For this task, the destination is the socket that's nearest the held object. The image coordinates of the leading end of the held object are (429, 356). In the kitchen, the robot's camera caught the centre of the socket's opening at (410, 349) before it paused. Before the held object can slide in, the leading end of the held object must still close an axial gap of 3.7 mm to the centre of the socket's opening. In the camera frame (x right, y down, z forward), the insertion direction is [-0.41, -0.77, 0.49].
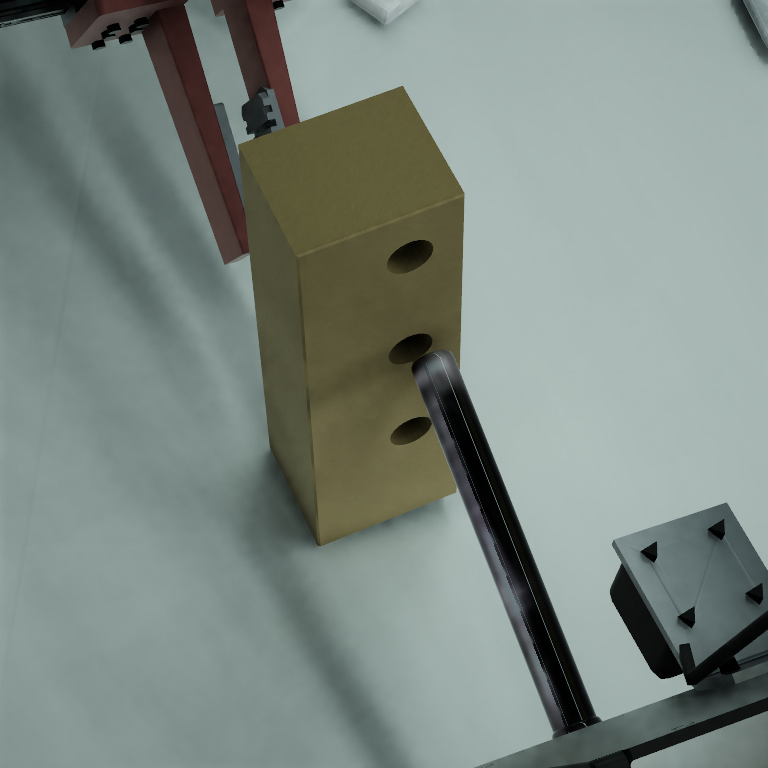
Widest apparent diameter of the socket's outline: 48 px
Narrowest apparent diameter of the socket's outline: 24 px
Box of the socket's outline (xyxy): [388, 333, 432, 364]
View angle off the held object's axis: 77°
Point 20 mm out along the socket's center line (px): (444, 412)
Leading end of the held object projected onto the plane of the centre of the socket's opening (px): (423, 344)

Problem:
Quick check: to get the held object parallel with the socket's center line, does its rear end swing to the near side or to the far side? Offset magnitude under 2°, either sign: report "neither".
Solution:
Near side

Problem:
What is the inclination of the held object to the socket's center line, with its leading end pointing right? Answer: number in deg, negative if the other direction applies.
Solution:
7

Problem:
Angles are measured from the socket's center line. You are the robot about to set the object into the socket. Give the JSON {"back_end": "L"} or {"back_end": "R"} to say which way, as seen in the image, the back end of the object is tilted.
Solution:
{"back_end": "L"}

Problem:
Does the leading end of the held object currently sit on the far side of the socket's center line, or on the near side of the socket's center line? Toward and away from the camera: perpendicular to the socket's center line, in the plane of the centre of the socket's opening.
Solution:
Far side

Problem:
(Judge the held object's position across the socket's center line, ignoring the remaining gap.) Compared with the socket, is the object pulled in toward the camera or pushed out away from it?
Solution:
Pushed out
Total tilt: 17°
